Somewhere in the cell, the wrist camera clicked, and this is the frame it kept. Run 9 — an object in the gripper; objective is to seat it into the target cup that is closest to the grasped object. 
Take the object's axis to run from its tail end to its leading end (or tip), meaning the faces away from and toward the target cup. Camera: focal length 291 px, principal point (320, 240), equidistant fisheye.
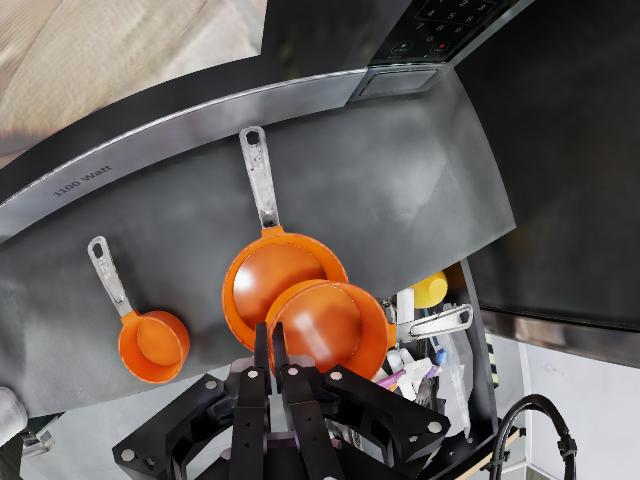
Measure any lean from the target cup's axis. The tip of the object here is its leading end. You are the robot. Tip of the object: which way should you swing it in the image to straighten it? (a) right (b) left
a
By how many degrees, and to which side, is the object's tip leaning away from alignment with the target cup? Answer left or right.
3.1 degrees, left
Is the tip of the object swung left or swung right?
It's swung left.
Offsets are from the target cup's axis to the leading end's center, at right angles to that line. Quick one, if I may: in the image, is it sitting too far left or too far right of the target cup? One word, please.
right
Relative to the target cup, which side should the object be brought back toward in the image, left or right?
Left
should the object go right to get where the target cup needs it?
no
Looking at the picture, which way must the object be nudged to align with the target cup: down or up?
Up
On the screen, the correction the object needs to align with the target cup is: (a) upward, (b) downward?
(a) upward
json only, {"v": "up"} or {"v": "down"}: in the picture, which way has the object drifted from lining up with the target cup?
{"v": "down"}
